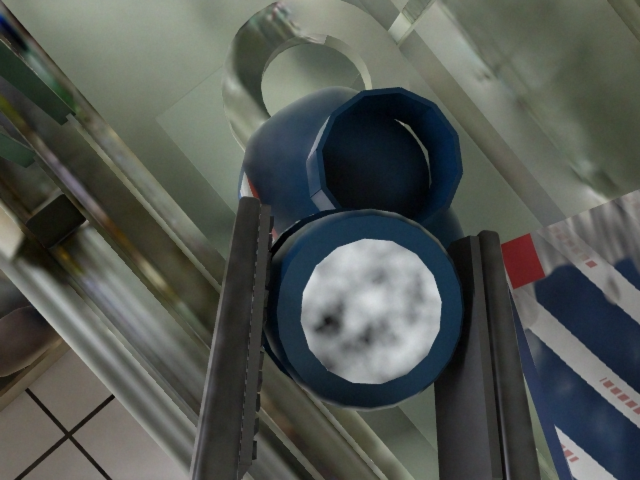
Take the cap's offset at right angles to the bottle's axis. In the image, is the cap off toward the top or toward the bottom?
Bottom

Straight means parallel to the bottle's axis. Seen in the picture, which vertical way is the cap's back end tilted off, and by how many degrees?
Down, 2°

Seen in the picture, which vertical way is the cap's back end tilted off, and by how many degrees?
Down, 2°

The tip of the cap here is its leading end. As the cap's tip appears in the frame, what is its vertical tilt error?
Tip tilted up

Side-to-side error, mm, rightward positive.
-12 mm

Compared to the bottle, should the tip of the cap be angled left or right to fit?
Right.
